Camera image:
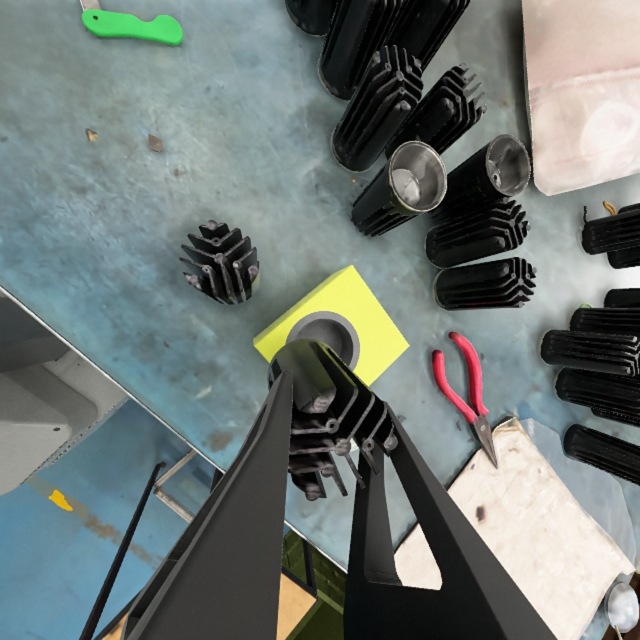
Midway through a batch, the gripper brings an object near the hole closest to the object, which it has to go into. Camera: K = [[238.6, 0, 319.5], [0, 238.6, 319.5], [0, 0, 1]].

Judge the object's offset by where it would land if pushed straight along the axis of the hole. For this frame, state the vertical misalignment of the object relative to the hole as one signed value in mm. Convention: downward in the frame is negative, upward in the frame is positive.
-11 mm
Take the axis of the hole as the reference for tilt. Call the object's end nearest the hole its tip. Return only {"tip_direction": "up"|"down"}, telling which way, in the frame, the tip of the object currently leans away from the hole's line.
{"tip_direction": "up"}
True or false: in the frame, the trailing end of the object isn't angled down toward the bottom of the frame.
False
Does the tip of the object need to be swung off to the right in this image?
No.
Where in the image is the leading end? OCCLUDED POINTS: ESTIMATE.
(305, 374)
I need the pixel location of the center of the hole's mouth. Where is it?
(324, 350)
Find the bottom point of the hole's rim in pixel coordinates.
(324, 382)
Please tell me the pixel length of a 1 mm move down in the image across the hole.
1.3
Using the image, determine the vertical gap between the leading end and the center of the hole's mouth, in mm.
26 mm
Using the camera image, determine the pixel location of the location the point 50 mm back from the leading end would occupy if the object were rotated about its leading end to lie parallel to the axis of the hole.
(328, 402)
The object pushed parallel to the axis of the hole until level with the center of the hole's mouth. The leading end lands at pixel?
(297, 366)
